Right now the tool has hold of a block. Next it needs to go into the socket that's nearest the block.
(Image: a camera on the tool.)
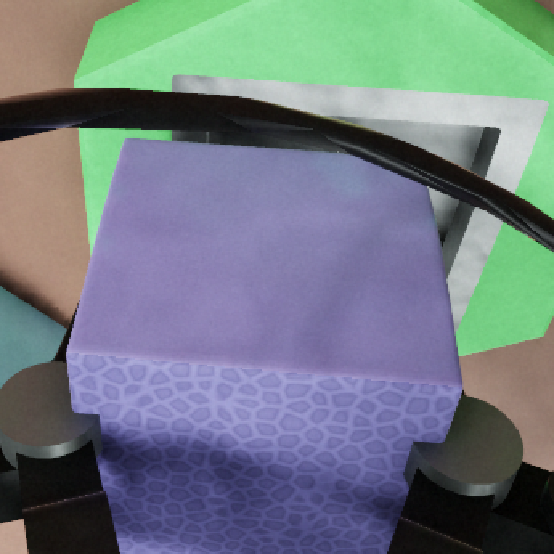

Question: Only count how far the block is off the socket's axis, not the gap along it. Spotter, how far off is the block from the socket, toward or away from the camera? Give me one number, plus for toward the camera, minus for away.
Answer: +5 mm
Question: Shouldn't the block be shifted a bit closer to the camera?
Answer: No
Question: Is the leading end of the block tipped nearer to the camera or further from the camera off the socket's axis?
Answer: further
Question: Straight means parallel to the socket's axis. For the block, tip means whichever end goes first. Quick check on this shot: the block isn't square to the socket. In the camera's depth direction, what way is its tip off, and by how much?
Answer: Away from the camera, 4°
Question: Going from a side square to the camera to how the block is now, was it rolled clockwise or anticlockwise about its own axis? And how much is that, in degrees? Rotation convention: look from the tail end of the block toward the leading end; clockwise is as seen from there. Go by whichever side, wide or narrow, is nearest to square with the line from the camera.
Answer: clockwise, 2°
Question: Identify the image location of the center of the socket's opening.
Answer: (334, 224)
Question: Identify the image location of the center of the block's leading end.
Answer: (260, 257)
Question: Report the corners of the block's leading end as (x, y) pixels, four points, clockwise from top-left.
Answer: (122, 135), (422, 157), (373, 358), (130, 338)
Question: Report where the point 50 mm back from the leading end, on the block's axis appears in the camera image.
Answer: (251, 437)
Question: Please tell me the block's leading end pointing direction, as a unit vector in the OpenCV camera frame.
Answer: [0.08, -0.63, 0.77]
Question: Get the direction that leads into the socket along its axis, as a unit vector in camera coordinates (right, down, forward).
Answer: [0.08, -0.69, 0.72]
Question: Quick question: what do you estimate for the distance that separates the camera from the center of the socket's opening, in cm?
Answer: 20.3 cm
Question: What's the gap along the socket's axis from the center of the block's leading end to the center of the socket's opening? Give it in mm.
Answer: 17 mm
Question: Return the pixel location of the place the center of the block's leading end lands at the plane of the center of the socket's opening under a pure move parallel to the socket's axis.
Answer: (263, 208)
